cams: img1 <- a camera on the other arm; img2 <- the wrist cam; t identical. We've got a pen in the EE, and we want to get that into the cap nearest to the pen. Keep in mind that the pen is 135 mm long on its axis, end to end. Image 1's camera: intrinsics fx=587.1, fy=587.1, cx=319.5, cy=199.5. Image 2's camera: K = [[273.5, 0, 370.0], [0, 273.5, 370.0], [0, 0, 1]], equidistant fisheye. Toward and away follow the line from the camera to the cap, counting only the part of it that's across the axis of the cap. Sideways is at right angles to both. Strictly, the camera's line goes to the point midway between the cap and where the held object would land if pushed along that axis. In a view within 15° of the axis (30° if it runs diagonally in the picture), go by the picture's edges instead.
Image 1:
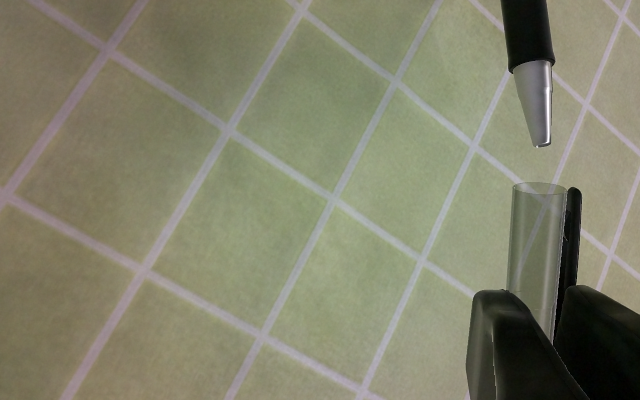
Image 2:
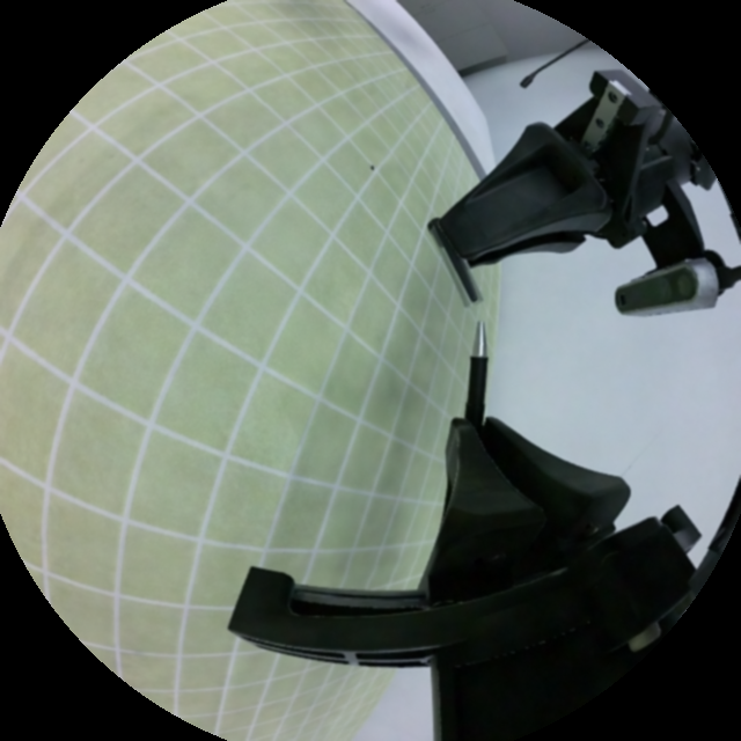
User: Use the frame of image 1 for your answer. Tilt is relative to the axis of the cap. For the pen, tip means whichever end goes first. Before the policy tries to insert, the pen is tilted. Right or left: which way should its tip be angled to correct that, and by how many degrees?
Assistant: Left, 11 degrees
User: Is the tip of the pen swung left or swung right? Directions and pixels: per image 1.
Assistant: It's swung right.
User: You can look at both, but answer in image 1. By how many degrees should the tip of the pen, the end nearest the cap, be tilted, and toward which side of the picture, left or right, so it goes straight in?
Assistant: 11° to the left
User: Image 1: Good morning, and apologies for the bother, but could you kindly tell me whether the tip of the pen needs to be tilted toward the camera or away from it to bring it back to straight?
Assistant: Away
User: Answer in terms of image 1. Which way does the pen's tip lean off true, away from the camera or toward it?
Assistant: Toward
